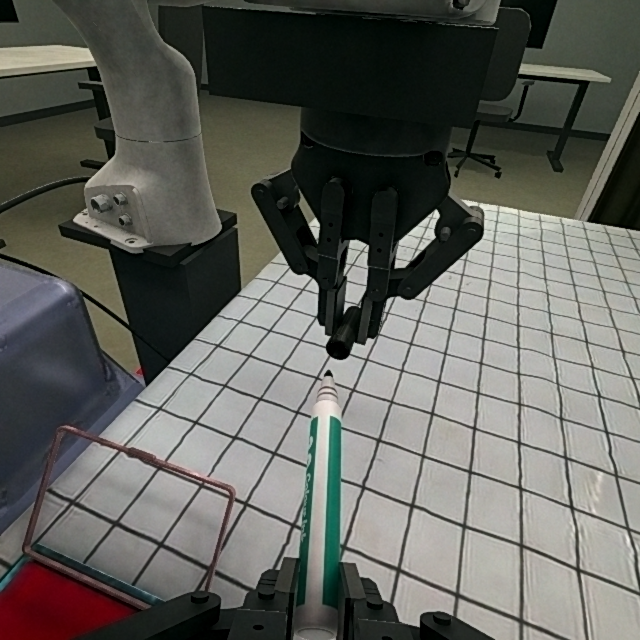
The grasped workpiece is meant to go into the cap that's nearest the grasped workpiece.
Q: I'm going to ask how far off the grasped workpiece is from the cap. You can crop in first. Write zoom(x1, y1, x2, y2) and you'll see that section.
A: zoom(250, 330, 350, 430)
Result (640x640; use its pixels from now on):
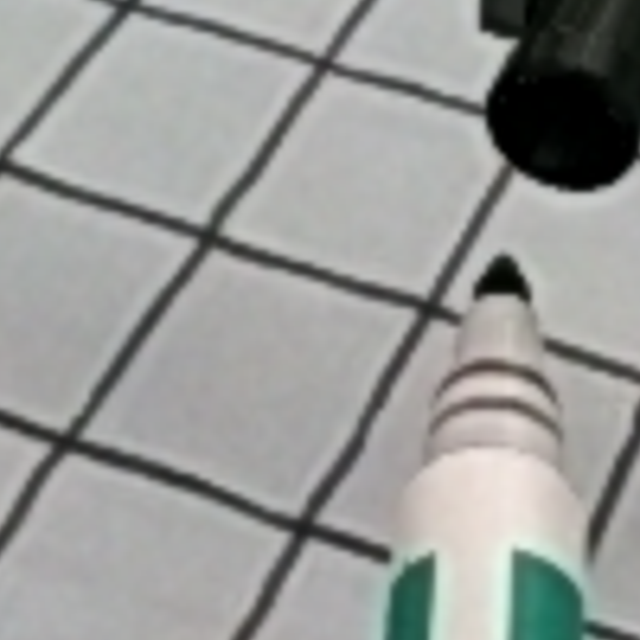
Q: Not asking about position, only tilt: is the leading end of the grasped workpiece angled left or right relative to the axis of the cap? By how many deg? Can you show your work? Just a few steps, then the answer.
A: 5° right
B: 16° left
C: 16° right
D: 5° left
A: Leading end at [503, 258]
30 mm back along its center line: [491, 506]
If it were straight, that would be at [396, 482]
The difference has a component of 96.2 px right
At about 11.82 px/mm, that's 96.2 / 11.82 = 8.1 mm
Its rear end leans asin(8.1 / 30) = 16° that way, so its leading end points left
=> B
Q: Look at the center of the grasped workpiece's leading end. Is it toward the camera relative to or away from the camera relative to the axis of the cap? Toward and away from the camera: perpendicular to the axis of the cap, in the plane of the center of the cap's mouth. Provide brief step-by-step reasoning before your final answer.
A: Leading end at [503, 258], cap at [560, 130]
Gap along the axis ≈ 17.3 mm
Pushed straight in, it lands at [557, 146]
Its miss has a component of 15.6 px away from the camera
Scale that way ≈ 7.56 px/mm
Offset = 15.6 / 7.56 = 2.1 mm
=> Away
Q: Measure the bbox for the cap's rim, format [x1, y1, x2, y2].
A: [498, 77, 623, 182]
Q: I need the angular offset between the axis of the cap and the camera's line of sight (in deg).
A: 42°
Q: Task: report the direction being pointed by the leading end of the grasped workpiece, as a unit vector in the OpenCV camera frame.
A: [0.05, -0.61, 0.79]
